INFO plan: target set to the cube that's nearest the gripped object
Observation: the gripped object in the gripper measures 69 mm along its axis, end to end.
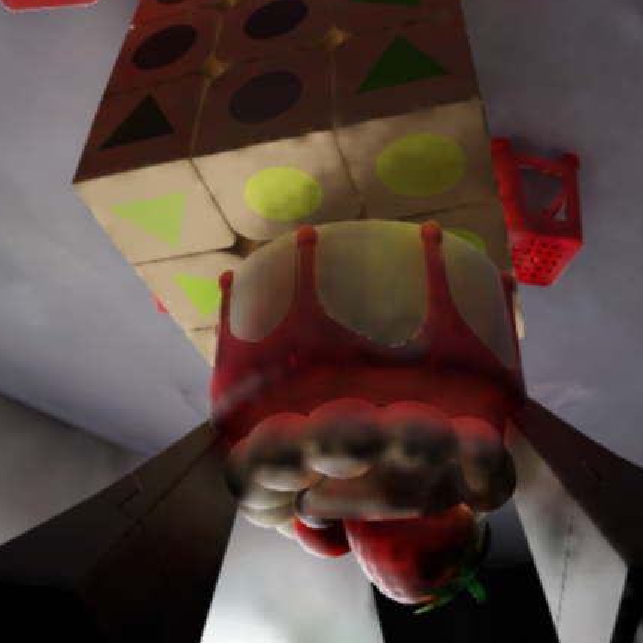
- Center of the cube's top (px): (324, 275)
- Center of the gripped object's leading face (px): (362, 306)
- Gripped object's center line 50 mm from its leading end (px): (369, 518)
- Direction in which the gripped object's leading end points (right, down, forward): [-0.03, -0.73, 0.68]
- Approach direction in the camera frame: [-0.01, -0.73, 0.68]
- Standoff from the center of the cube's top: 9.3 mm
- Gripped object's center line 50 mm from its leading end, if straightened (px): (366, 518)
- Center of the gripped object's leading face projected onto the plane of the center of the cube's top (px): (361, 274)
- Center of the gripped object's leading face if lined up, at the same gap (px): (323, 308)
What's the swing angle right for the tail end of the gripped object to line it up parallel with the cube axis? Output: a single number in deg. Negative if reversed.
-1
